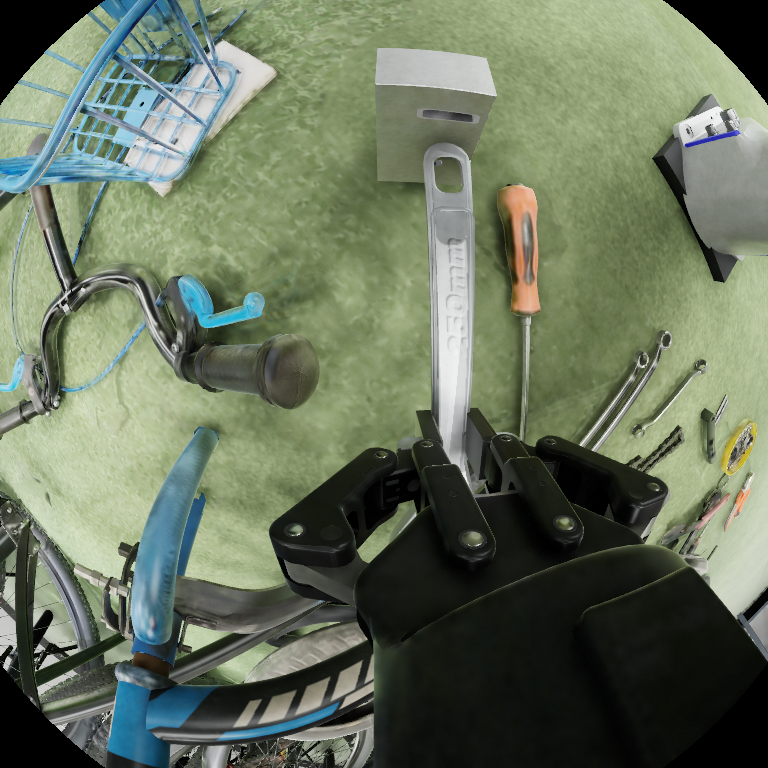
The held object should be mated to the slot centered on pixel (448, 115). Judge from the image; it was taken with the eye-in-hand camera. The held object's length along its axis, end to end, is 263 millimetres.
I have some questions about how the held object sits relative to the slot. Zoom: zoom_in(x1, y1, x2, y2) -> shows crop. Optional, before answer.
zoom_in(330, 70, 550, 290)
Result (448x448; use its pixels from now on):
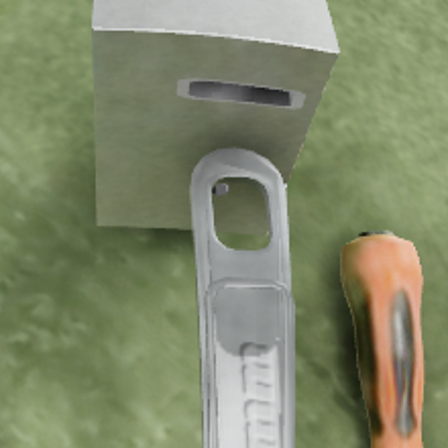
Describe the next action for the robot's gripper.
Swing the held object's back end 11° toward the camera, pivoting on its leading end. Move the held object 3 mm right and 18 mm toward the camera. Then push it straight in.
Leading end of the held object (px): [234, 150]
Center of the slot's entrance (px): [241, 93]
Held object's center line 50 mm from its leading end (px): [244, 323]
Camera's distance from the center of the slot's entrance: 17.9 cm
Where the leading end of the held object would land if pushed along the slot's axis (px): [233, 138]
